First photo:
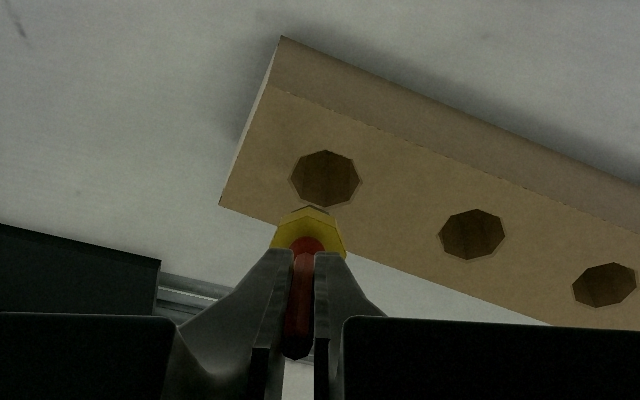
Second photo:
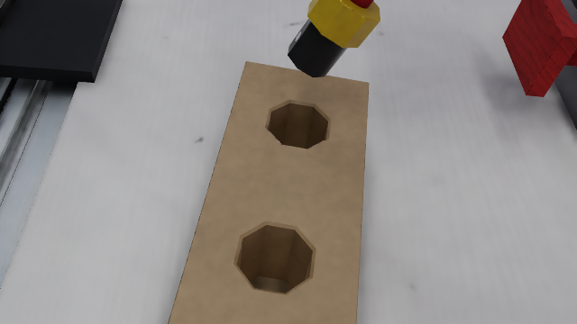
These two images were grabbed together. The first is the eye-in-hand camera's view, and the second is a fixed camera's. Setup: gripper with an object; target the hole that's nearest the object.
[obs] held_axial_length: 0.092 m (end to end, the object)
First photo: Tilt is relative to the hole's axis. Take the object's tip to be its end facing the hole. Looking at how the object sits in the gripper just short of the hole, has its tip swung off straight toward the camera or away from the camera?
Its tip has swung 26° away from the camera.

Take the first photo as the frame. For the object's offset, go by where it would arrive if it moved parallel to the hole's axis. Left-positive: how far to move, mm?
-3.6 mm
